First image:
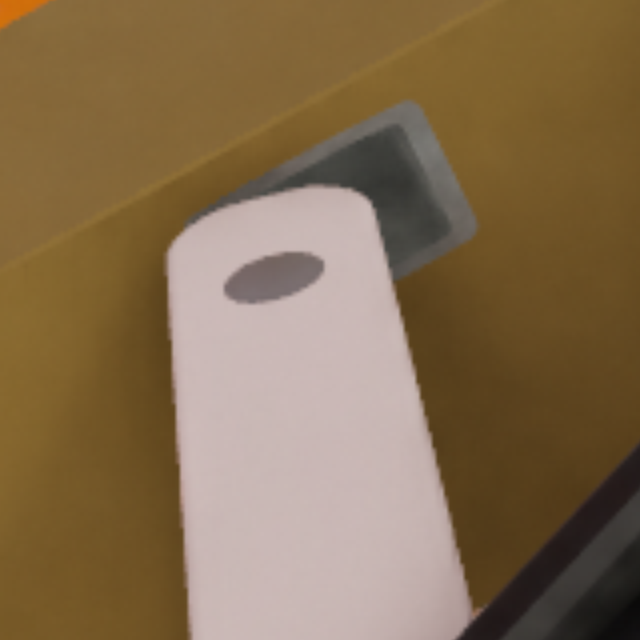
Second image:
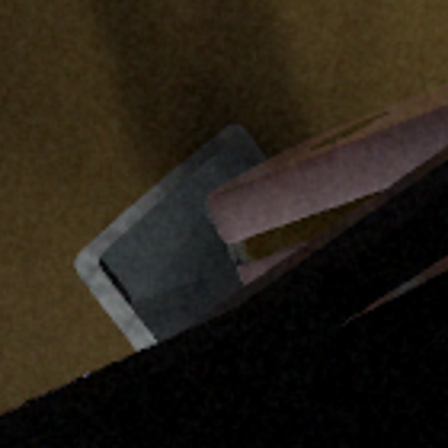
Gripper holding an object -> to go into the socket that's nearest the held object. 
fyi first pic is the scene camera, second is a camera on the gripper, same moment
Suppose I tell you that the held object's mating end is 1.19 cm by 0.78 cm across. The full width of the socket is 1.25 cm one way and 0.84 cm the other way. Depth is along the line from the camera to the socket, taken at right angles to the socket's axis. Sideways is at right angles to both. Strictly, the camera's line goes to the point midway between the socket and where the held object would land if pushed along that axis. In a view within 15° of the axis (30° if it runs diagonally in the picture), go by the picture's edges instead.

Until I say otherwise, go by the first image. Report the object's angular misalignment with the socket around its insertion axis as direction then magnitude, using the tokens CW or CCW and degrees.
CW 12
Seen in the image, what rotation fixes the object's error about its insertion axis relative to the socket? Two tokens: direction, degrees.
anticlockwise 12
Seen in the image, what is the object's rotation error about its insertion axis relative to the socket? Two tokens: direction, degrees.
clockwise 12
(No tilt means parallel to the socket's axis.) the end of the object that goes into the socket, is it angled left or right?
right
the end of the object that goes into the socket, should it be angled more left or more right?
left
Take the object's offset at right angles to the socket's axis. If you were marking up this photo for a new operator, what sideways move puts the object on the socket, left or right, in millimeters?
Right, 3.4 mm
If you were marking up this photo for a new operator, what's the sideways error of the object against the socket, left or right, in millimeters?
Left, 3.4 mm
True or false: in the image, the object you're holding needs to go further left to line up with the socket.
False
